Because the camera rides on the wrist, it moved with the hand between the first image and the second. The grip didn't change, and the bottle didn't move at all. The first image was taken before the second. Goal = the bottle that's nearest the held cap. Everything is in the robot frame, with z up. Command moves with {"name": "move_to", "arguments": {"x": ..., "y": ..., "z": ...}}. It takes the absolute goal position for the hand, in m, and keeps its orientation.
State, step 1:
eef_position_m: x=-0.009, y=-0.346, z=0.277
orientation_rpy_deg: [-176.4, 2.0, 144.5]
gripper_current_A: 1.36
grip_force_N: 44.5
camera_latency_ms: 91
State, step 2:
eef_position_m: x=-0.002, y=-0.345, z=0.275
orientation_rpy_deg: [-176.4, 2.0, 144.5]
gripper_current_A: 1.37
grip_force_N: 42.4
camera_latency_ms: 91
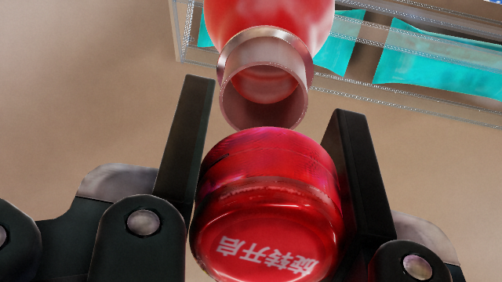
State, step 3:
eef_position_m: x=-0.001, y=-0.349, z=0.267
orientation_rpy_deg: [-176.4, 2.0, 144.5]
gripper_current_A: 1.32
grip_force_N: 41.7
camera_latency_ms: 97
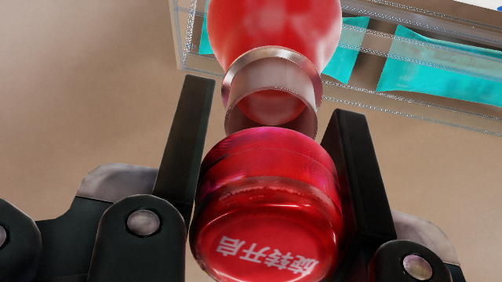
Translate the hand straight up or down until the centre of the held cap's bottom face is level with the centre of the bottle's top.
{"name": "move_to", "arguments": {"x": -0.001, "y": -0.349, "z": 0.242}}

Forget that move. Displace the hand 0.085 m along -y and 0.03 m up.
{"name": "move_to", "arguments": {"x": -0.001, "y": -0.434, "z": 0.297}}

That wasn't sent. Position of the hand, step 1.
x=-0.009, y=-0.346, z=0.277
